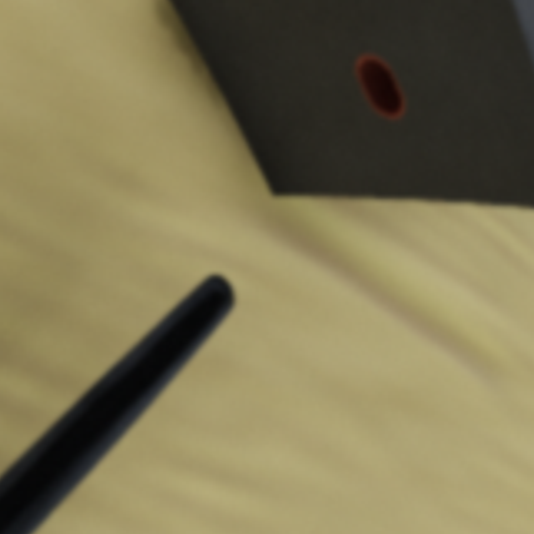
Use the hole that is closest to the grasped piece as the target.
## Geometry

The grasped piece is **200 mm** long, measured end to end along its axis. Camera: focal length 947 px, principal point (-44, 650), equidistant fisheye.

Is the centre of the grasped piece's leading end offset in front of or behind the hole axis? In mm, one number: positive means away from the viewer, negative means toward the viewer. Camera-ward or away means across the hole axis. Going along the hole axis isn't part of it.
2.9
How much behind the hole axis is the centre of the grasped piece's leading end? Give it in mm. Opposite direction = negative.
2.9
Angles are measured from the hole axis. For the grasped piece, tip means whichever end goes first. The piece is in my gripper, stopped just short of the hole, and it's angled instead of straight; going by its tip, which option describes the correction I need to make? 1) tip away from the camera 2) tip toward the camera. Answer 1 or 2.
1
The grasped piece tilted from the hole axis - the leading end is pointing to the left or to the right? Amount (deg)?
1° right
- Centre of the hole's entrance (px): (380, 87)
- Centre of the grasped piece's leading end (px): (228, 285)
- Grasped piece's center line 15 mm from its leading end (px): (131, 382)
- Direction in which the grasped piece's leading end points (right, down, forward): [0.69, -0.72, 0.05]
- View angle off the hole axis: 41°
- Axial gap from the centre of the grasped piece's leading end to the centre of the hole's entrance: 34.5 mm
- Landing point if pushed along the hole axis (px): (389, 120)
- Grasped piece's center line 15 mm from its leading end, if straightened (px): (135, 381)
